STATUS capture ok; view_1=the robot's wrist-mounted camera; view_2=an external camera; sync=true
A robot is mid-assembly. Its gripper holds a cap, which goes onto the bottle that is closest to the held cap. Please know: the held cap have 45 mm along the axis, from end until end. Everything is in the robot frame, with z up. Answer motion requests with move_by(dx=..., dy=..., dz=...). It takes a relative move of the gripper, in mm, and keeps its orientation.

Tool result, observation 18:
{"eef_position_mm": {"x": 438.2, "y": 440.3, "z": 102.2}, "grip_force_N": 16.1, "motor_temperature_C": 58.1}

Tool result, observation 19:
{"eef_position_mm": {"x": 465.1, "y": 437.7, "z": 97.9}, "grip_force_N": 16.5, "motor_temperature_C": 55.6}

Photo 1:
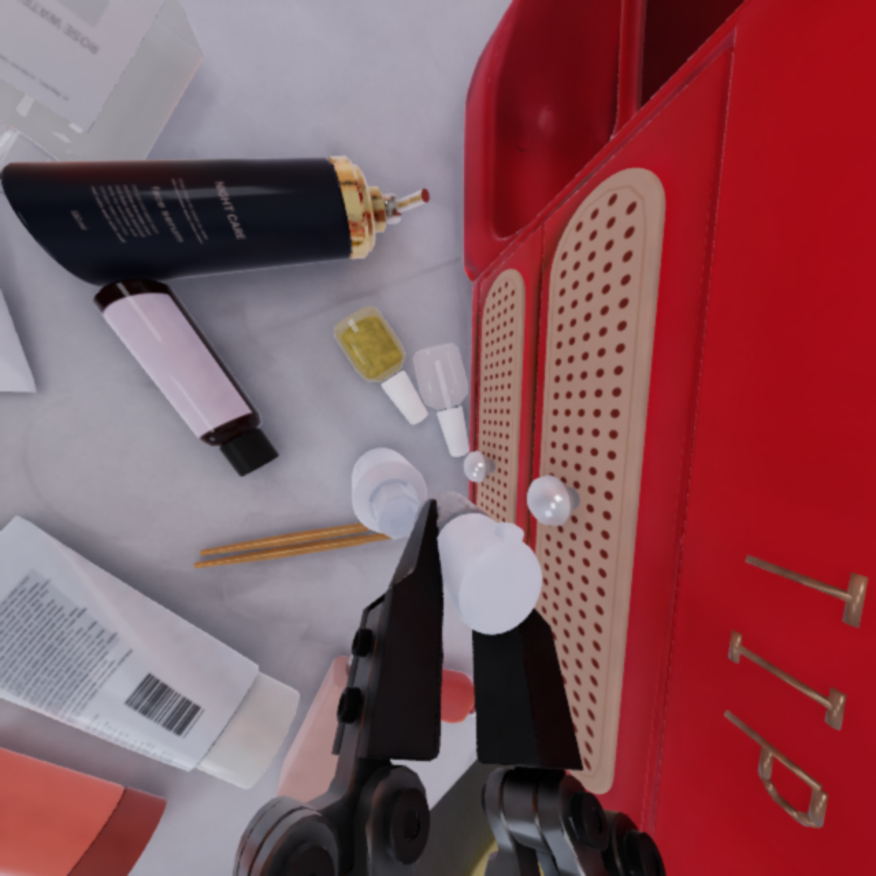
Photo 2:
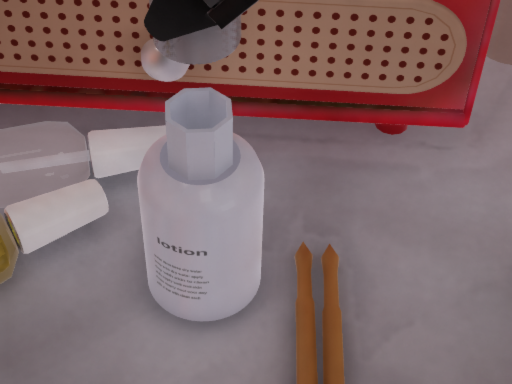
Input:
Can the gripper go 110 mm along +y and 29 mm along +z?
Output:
move_by(dx=0.0, dy=110.0, dz=29.0)
